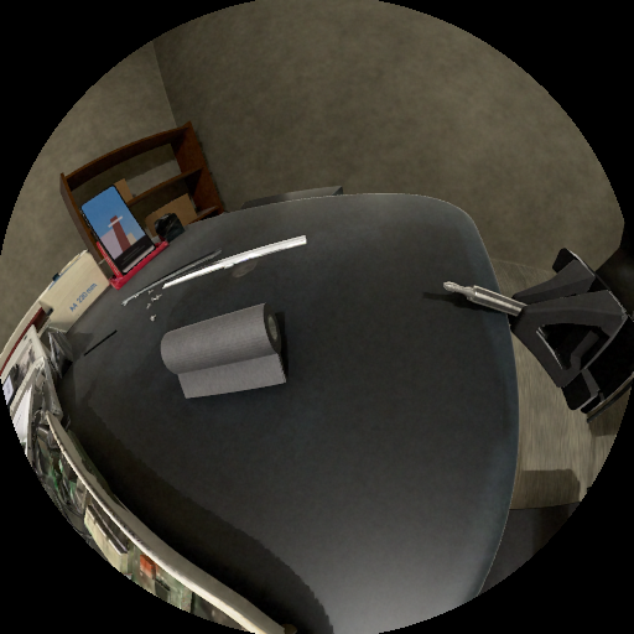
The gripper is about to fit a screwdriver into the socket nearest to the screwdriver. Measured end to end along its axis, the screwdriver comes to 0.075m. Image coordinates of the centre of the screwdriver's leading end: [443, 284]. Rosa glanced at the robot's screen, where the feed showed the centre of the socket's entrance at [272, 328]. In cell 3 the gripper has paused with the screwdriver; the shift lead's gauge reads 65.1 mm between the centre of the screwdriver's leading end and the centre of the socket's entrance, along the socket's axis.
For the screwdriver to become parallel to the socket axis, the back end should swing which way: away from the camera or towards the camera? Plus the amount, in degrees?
Towards, 4.7°
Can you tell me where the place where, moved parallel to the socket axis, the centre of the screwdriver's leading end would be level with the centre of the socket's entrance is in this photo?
[270, 327]
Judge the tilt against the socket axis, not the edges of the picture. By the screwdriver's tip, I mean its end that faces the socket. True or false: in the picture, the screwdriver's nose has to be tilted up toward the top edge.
False
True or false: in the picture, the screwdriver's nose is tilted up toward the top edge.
True
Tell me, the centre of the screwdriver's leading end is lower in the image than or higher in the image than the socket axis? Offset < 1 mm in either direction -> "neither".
neither
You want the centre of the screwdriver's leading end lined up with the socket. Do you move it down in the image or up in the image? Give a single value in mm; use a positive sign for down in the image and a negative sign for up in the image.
+0.3
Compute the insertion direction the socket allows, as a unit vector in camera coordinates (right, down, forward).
[-0.97, 0.24, 0.06]
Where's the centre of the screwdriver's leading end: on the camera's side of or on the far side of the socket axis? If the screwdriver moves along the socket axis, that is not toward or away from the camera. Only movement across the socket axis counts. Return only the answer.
Camera's side
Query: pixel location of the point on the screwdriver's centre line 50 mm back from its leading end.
[520, 310]
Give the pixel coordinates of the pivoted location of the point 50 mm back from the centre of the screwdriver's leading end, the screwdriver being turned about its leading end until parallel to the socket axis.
[522, 264]
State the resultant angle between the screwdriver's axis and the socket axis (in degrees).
24.8°
